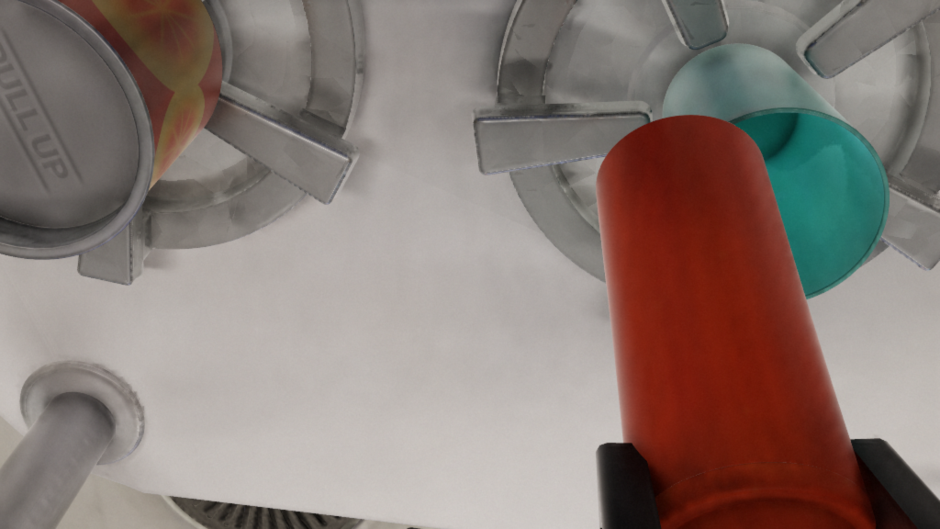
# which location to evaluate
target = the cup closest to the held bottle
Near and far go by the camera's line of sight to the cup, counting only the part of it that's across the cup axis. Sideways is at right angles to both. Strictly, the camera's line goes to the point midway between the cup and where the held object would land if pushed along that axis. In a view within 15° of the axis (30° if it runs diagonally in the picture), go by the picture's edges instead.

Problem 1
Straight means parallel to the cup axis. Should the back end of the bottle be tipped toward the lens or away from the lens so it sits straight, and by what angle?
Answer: Toward the lens, 16°
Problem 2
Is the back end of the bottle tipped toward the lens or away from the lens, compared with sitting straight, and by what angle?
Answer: Away from the lens, 16°
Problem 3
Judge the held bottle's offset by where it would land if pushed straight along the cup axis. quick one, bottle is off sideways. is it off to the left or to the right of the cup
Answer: to the left
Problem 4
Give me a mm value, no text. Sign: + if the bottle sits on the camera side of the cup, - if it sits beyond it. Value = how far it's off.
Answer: 18
